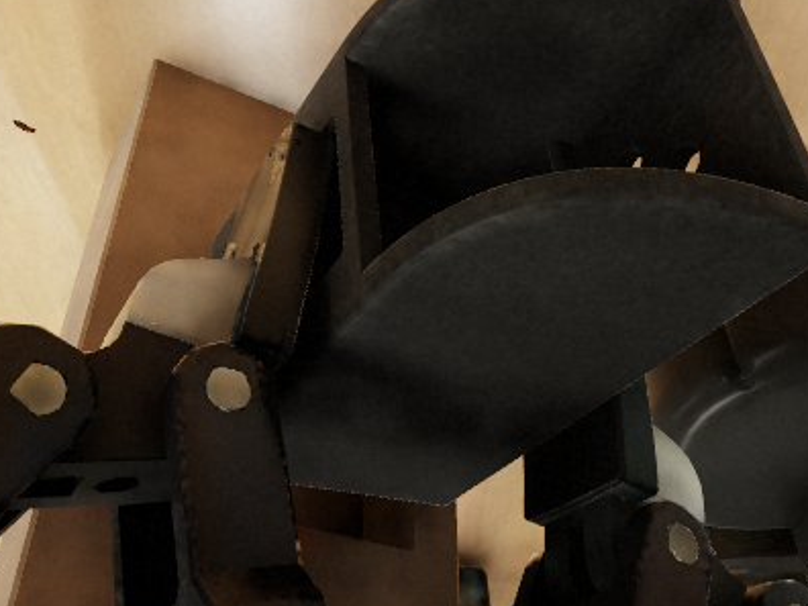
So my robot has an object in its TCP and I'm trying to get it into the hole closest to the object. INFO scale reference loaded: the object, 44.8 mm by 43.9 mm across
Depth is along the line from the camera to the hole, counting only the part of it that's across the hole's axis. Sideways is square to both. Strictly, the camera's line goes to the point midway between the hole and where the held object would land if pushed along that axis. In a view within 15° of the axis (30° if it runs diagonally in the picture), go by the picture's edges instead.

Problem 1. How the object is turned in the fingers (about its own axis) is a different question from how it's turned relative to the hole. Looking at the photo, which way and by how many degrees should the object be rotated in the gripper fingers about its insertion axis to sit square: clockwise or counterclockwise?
clockwise, 8.9°
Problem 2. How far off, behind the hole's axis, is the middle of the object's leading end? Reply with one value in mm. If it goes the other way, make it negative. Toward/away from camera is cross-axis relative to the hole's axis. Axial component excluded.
2.0
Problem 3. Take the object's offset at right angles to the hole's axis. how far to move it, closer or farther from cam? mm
closer, 2.0 mm
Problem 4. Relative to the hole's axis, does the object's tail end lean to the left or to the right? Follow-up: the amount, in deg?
Right, 0.9 deg
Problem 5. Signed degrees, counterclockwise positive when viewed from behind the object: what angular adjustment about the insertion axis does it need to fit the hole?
-6.1
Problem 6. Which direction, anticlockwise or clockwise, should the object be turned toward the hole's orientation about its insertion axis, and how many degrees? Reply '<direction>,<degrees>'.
clockwise,6.1
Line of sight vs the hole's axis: 36.6 deg
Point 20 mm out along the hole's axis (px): (352, 345)
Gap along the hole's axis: 8.3 mm
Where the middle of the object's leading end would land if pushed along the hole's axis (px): (307, 391)
